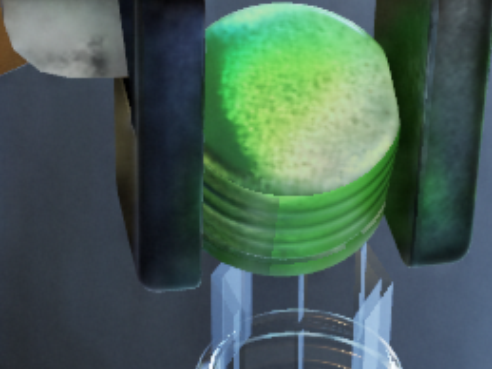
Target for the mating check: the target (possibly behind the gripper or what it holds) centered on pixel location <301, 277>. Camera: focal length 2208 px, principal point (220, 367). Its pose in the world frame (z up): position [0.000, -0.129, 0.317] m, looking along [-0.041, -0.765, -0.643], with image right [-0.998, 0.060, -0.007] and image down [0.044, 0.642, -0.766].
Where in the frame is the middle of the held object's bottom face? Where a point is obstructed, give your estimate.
(276, 180)
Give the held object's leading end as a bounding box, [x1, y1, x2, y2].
[164, 86, 388, 278]
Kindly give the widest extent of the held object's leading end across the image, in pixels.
226 px
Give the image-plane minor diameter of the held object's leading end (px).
191 px
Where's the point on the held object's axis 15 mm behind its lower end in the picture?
(286, 107)
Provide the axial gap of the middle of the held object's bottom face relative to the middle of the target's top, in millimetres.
8.0 mm
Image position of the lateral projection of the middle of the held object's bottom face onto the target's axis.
(302, 221)
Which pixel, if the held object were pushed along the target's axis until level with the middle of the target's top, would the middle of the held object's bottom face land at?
(276, 236)
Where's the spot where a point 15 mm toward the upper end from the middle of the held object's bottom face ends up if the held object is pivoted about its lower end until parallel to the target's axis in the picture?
(278, 68)
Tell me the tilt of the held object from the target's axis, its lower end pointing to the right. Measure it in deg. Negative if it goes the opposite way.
-4
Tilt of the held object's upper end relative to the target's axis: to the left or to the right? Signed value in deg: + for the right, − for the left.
+4
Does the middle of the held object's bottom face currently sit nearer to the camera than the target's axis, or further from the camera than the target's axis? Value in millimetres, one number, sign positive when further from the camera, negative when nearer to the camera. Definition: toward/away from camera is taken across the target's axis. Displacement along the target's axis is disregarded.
+7.9
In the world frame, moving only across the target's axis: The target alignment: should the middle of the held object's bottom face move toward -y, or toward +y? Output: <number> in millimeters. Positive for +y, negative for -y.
+8.1
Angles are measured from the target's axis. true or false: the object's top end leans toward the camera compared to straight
true
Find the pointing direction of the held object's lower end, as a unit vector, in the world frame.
[0.03, -0.39, -0.92]
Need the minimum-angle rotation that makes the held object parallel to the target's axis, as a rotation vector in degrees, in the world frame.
[23, 2, 0]
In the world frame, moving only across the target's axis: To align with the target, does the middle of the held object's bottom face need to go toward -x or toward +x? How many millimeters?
-x, 2.2 mm
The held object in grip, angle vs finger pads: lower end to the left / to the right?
right
